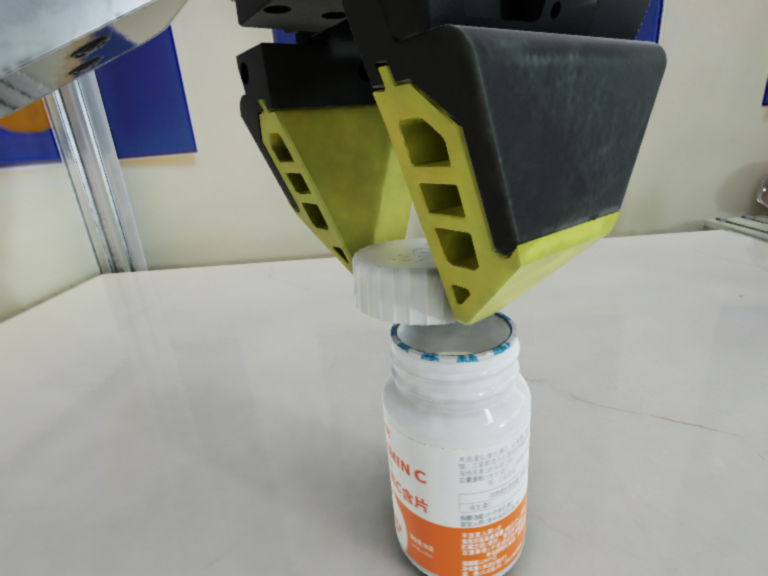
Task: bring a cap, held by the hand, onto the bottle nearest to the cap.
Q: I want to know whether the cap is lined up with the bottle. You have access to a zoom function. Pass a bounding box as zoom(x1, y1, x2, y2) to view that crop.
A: zoom(330, 130, 620, 420)
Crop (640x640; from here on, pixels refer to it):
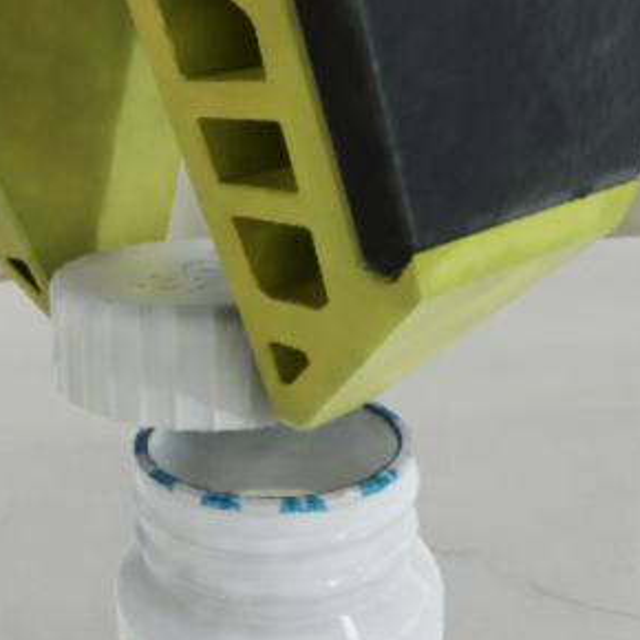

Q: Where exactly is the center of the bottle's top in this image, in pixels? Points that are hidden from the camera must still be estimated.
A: (269, 434)

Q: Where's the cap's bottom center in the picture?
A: (204, 373)

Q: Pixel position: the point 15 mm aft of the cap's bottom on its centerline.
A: (203, 269)

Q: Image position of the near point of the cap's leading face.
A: (202, 433)

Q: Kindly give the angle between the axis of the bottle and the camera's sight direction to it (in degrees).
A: 64.2°

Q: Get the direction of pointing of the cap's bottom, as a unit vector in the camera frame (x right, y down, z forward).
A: [0.04, 0.95, 0.30]

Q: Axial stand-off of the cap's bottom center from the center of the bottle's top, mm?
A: 4.2 mm

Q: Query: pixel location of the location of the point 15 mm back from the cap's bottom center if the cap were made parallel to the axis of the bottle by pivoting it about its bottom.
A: (199, 270)

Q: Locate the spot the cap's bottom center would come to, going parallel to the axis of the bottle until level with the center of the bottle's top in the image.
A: (206, 401)

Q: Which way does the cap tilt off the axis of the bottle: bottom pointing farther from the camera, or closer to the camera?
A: closer

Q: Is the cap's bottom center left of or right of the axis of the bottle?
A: left

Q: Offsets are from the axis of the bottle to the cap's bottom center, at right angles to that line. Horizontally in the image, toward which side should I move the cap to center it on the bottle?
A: The right.

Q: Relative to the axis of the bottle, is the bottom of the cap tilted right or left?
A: left

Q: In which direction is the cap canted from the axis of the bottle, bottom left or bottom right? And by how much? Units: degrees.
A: left, 2.1°

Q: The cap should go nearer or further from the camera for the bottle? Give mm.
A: Nearer, 11.4 mm.
